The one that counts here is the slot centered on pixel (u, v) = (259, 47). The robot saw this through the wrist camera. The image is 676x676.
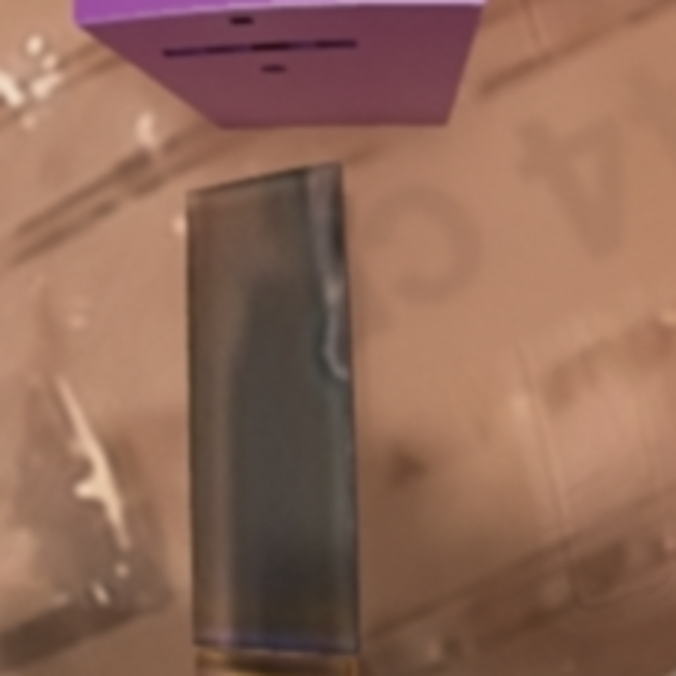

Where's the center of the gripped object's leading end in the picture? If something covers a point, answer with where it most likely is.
(261, 176)

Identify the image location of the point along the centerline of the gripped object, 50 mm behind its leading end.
(271, 553)

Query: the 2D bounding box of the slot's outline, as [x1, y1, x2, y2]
[159, 39, 359, 57]

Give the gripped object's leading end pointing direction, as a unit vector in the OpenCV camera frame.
[-0.02, -1.00, 0.09]

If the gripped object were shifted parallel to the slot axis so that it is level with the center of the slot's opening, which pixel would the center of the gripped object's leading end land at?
(259, 63)

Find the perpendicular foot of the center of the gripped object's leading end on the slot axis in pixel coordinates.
(261, 169)

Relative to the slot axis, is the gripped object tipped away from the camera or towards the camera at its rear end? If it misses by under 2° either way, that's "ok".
Towards

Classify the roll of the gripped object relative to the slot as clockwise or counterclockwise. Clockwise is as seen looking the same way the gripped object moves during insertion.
Counterclockwise

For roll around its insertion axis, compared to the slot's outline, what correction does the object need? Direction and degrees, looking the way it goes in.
Clockwise 16°

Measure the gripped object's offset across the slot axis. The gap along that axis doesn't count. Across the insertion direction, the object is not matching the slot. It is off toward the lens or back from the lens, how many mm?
Back from the lens, 9 mm.

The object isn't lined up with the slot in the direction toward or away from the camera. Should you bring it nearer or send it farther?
Nearer

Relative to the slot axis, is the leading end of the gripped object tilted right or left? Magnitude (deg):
Left, 1°
